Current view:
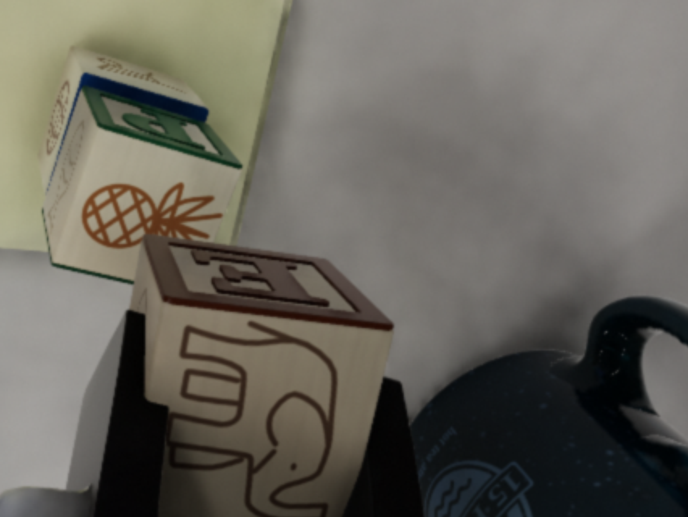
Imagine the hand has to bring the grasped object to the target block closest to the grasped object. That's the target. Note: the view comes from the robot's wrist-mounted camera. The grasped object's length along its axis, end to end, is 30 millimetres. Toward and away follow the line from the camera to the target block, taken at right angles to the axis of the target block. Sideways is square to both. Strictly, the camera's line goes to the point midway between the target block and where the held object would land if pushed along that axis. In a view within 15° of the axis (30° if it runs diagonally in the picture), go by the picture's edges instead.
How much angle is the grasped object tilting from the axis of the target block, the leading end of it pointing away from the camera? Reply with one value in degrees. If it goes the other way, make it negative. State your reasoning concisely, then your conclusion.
Leading end at [219, 335]
20 mm back along its center line: [244, 390]
If it were straight, that would be at [256, 410]
The difference has a component of 20.9 px towards the camera
At about 5.94 px/mm, that's 20.9 / 5.94 = 3.5 mm
Its tail end leans asin(3.5 / 20) = 10° that way, so its leading end points away from the camera
Answer: +10
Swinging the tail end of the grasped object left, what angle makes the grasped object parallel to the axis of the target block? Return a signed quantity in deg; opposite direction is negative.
-1
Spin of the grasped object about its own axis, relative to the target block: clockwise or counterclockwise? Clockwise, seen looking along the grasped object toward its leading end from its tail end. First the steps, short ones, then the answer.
Across its leading end, its midline runs from [125, 325] to [308, 346]
Matched to the target block, that would run from [129, 311] to [304, 358]
So it's rolled about 9° counterclockwise
Answer: counterclockwise
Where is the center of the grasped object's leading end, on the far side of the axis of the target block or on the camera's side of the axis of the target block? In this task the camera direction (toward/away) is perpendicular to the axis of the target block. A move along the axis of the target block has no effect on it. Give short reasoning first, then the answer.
Leading end at [219, 335], target block at [148, 216]
Gap along the axis ≈ 37.4 mm
Pushed straight on, it lands at [171, 239]
Its miss has a component of 31.1 px away from the camera
Scale that way ≈ 4.66 px/mm
Offset = 31.1 / 4.66 = 6.7 mm
Answer: far side
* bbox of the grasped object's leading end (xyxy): [110, 232, 327, 430]
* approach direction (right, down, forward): [-0.26, -0.37, 0.89]
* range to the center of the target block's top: 16.5 cm
